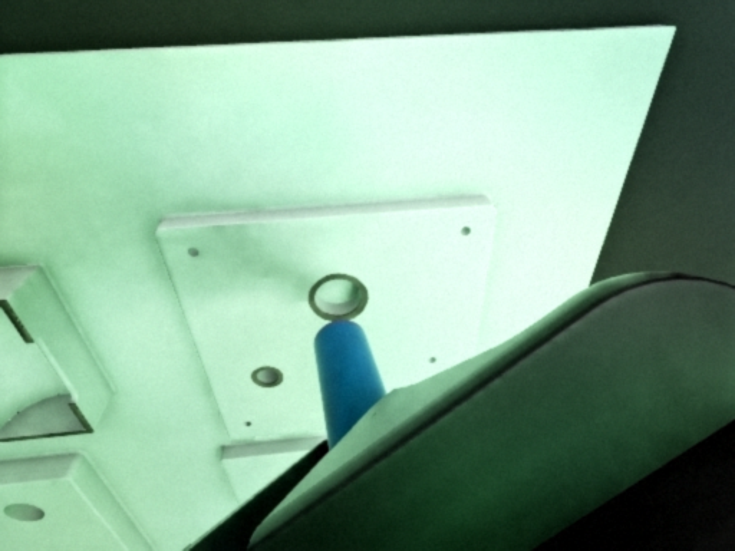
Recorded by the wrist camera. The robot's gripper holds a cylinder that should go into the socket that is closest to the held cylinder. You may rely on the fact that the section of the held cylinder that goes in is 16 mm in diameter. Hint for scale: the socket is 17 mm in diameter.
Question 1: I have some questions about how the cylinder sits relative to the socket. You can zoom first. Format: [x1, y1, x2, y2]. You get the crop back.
[150, 150, 480, 480]
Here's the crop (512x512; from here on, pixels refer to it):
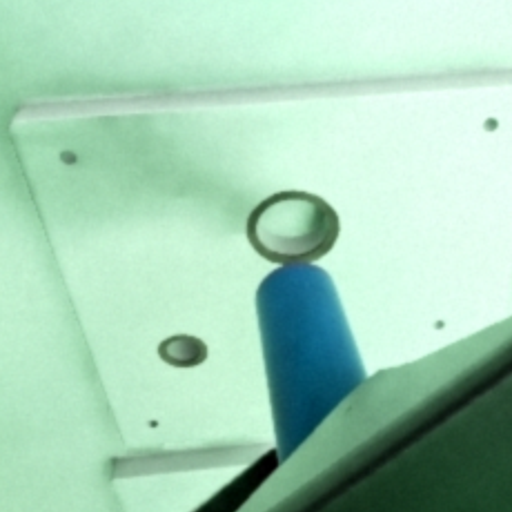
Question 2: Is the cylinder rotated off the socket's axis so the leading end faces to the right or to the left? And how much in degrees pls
6° left
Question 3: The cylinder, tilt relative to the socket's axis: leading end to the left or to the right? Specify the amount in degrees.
6° left
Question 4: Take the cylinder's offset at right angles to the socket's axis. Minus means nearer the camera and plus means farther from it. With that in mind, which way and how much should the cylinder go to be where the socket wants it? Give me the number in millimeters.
+5.1 mm
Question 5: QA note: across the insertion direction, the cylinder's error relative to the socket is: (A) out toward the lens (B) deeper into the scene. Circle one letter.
A
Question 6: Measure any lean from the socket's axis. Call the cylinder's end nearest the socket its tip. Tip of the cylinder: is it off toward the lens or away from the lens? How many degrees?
Away from the lens, 9°
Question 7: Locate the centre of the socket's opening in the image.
(293, 229)
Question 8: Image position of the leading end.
(295, 296)
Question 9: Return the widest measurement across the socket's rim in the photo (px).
74
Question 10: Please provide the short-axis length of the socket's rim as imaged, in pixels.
58
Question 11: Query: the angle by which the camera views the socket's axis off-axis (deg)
38
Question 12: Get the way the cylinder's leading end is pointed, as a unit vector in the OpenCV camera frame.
[-0.20, -0.42, 0.89]
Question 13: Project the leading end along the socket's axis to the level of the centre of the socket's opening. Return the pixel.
(290, 211)
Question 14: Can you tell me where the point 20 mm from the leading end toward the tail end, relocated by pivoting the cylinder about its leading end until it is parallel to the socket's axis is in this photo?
(301, 378)
